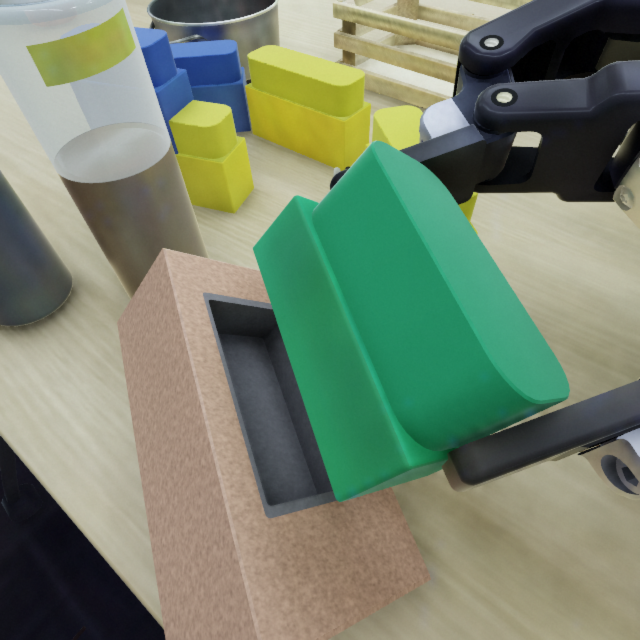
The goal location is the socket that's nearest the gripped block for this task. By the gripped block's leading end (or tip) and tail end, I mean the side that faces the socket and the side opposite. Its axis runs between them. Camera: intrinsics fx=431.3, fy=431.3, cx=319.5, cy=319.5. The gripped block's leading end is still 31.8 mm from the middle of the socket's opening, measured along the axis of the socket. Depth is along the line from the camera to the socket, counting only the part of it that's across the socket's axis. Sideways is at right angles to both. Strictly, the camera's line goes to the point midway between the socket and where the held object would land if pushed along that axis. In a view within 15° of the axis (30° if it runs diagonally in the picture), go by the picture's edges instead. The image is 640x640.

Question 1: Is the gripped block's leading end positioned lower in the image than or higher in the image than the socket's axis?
lower
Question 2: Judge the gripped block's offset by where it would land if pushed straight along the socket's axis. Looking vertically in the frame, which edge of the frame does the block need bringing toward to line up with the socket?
The top edge
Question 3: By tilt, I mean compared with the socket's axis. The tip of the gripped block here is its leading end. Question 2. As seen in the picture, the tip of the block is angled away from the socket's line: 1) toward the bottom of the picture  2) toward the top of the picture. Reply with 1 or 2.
2
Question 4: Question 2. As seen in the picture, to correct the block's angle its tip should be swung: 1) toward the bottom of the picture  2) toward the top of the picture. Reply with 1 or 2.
1
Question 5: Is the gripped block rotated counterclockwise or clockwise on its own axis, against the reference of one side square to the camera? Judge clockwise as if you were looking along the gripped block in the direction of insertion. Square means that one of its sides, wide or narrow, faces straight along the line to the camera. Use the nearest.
clockwise
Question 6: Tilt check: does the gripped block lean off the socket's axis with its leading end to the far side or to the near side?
far side
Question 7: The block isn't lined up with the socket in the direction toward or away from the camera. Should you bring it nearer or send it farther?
Farther
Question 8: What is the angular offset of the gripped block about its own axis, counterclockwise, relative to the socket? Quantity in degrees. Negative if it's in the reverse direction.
1
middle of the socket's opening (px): (279, 389)
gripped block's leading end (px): (338, 356)
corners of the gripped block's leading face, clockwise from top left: (251, 245), (338, 266), (429, 475), (337, 503)
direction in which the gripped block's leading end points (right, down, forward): [-0.60, 0.54, 0.58]
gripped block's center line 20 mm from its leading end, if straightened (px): (396, 307)
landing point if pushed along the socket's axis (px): (266, 418)
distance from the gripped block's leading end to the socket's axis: 12.5 mm
